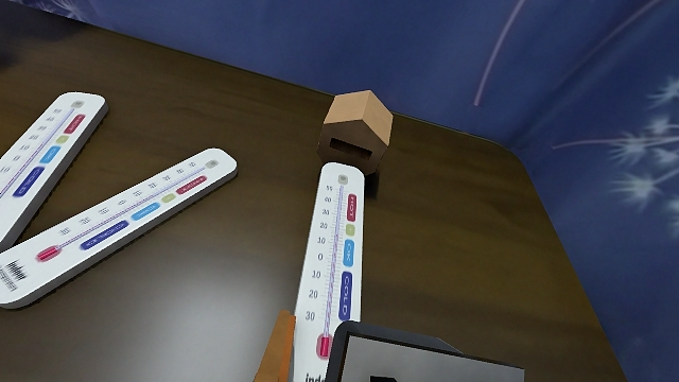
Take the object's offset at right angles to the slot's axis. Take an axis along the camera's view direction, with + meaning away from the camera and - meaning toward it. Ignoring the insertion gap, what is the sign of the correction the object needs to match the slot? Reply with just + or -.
-
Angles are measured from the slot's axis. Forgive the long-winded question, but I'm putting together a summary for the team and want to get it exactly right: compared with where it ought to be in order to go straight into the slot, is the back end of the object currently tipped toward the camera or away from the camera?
Toward
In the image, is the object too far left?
Yes
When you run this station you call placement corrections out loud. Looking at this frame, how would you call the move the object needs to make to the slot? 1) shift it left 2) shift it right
2
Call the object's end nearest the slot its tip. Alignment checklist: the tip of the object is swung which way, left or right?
left
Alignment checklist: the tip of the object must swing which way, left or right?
right
